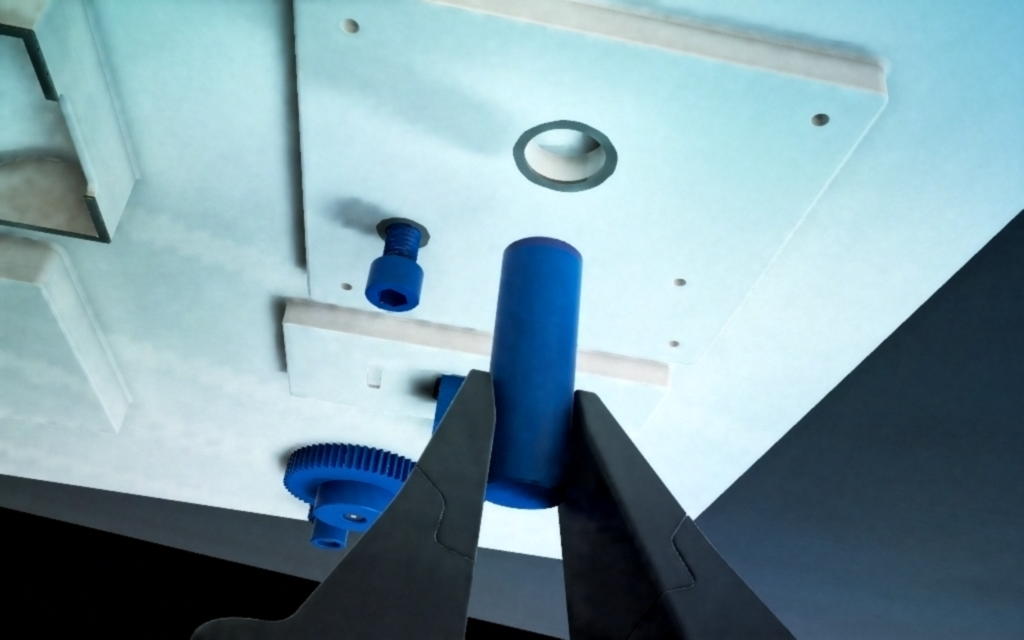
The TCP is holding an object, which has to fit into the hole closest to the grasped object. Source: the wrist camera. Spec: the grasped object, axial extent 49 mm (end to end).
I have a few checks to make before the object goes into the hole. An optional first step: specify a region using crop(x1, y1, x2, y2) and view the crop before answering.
crop(210, 70, 740, 600)
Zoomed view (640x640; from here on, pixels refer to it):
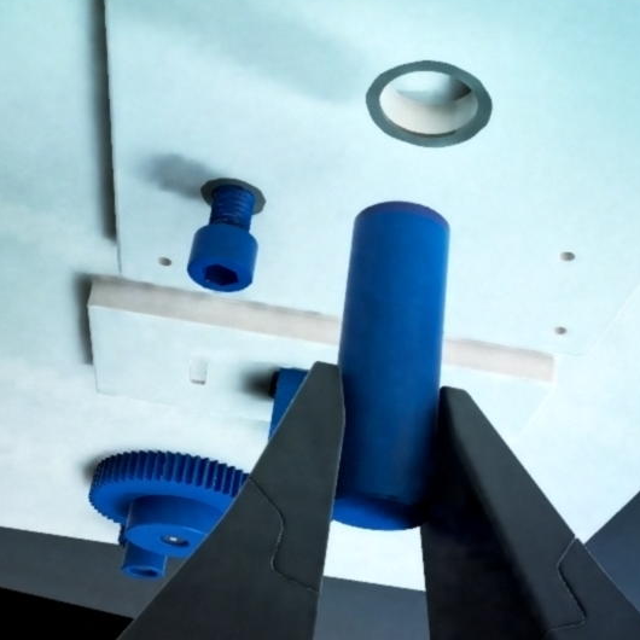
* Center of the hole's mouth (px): [428, 105]
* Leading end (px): [402, 226]
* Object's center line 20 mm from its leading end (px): [391, 333]
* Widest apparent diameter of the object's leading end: 97 px
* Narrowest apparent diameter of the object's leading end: 52 px
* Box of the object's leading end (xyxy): [353, 198, 450, 251]
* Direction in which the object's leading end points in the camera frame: [0.10, -0.87, 0.48]
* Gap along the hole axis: 23.6 mm
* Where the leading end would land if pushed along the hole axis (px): [413, 117]
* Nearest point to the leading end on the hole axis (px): [417, 215]
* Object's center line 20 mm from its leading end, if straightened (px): [391, 330]
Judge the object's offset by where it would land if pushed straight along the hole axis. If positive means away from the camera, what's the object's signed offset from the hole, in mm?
+3.3 mm
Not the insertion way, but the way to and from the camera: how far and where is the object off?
3.3 mm too far from the camera
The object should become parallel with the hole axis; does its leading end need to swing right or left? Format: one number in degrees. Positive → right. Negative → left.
0
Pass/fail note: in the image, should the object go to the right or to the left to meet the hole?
To the right
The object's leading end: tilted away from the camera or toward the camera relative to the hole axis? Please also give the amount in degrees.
3° toward
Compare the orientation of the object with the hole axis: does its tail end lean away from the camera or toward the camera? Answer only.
Away
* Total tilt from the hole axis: 3°
